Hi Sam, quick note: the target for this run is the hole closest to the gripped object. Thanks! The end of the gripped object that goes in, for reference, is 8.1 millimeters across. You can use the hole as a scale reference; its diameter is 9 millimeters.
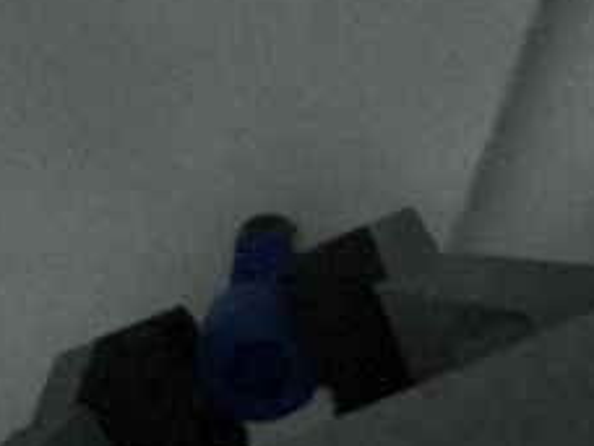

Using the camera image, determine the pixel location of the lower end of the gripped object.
(265, 259)
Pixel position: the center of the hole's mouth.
(269, 246)
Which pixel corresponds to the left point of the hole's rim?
(235, 243)
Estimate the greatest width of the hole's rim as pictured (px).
67 px
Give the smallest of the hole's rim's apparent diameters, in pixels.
63 px
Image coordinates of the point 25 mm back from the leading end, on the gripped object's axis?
(258, 355)
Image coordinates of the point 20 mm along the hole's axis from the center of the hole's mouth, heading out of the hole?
(264, 309)
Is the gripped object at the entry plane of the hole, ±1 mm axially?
no
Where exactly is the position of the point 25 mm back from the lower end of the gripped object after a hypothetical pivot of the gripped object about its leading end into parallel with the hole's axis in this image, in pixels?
(257, 350)
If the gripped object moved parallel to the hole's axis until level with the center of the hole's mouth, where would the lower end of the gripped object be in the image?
(267, 240)
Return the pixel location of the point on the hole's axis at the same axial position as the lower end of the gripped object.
(267, 265)
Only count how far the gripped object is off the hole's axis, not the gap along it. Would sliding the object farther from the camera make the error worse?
No
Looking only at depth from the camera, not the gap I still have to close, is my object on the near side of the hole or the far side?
It's on the near side.
